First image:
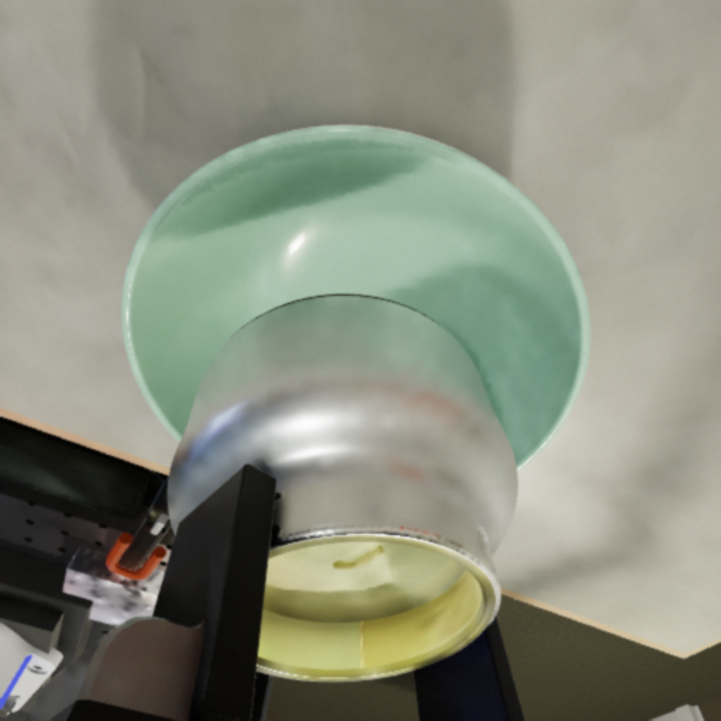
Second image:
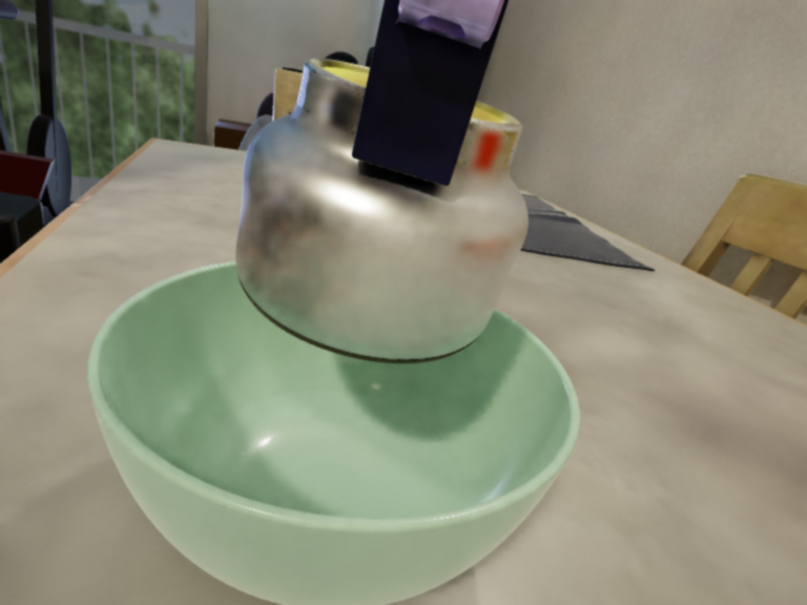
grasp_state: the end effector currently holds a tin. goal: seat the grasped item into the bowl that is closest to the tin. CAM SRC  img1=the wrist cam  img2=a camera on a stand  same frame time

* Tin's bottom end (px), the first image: (342, 410)
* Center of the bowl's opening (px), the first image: (349, 377)
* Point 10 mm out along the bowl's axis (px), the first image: (346, 396)
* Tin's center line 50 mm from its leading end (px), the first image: (348, 569)
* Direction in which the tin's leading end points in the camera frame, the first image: [-0.06, -0.59, 0.81]
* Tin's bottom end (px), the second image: (365, 285)
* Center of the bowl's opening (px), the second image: (354, 337)
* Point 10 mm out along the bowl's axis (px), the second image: (358, 311)
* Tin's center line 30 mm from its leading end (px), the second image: (388, 199)
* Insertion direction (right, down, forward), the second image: [-0.18, 0.90, 0.40]
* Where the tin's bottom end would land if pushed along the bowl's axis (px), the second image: (357, 336)
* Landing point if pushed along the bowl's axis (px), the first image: (347, 373)
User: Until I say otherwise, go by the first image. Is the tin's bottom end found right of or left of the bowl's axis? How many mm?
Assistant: Left, 1 mm
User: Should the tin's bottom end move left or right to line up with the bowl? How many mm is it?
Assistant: Right, 1 mm
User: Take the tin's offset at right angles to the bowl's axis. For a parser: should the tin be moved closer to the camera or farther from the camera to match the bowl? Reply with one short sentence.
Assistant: It should be moved farther from the camera.
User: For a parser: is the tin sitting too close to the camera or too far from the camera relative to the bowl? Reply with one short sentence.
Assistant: It is too close to the camera.
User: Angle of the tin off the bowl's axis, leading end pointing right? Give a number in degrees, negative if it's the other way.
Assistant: -8
